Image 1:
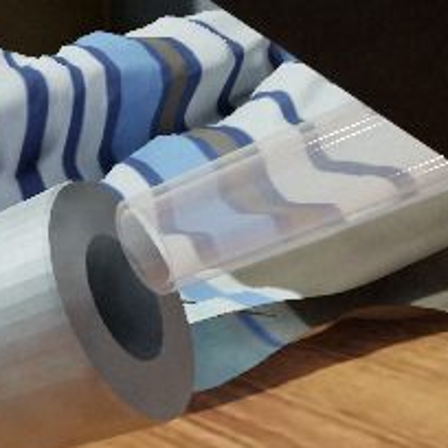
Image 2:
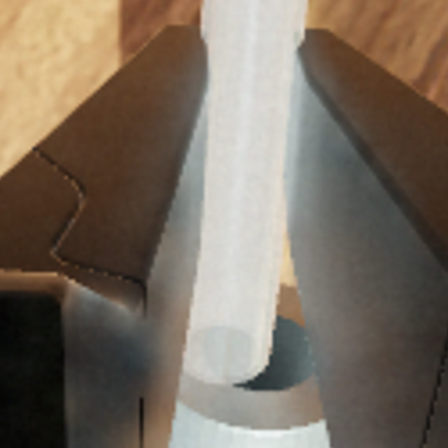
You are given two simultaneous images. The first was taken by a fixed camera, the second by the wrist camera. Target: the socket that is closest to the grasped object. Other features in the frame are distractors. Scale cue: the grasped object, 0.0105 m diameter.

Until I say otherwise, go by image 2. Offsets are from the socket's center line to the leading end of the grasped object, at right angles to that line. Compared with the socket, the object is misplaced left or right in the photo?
Left
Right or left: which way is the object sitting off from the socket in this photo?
left
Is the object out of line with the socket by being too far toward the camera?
Yes
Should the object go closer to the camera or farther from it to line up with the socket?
Farther
